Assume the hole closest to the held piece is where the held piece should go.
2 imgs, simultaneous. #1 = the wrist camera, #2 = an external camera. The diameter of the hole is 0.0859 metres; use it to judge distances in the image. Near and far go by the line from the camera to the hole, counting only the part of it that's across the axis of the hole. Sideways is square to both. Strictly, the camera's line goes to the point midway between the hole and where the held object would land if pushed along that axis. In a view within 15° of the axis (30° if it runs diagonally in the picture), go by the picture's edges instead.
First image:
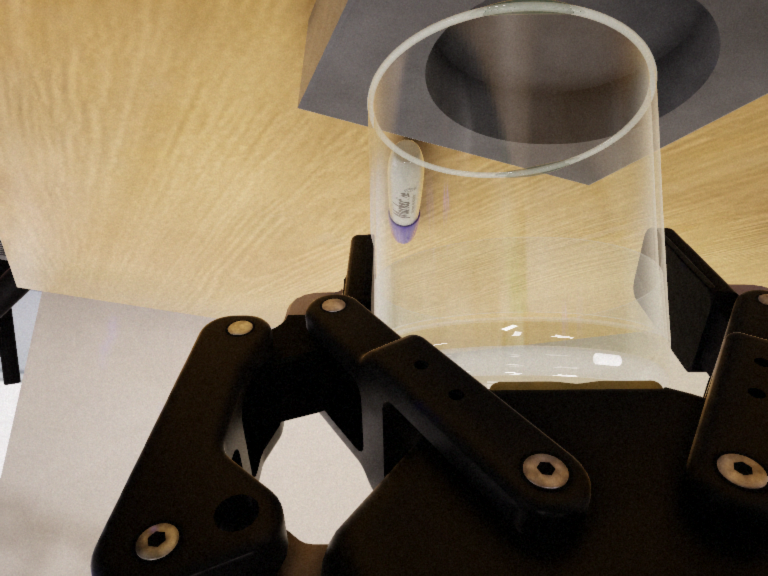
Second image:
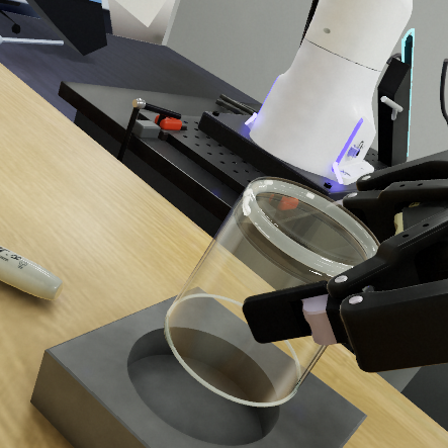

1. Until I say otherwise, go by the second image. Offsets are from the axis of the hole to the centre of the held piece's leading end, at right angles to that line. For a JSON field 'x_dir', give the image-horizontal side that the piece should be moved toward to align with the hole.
left
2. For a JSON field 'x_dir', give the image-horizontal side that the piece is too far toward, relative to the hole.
right
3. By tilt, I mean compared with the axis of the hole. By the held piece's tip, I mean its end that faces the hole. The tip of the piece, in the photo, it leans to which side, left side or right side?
left
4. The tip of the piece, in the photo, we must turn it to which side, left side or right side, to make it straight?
right
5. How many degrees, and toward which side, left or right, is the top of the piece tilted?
4 degrees, right
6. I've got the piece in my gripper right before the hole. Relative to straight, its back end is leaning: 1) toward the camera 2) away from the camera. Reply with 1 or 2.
1
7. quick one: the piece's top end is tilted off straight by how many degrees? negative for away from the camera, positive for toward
+2°
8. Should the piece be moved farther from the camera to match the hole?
No
